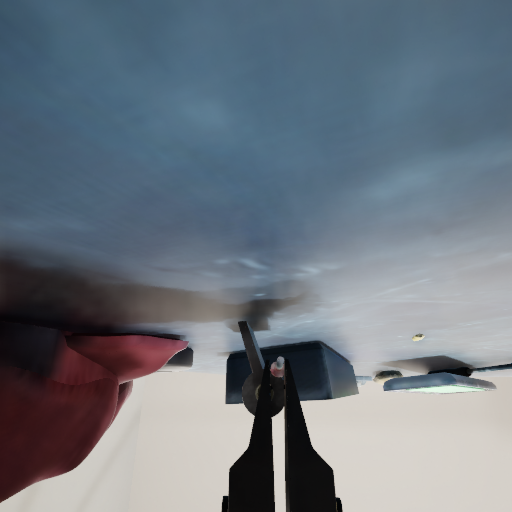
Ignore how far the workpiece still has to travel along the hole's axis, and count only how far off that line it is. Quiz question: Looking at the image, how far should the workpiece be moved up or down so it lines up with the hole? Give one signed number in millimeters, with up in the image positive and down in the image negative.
-7.8 mm
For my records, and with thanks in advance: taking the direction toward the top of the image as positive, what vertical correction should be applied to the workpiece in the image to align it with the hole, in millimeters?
-7.8 mm
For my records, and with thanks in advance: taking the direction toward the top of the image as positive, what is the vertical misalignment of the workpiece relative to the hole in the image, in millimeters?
+7.8 mm
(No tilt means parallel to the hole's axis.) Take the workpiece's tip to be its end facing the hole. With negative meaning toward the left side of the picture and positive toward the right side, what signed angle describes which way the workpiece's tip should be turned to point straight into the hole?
+8°
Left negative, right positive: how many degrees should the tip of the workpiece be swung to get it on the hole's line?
8°
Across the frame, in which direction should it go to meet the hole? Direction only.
left
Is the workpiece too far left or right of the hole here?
right
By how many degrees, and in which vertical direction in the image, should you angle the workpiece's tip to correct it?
18° up
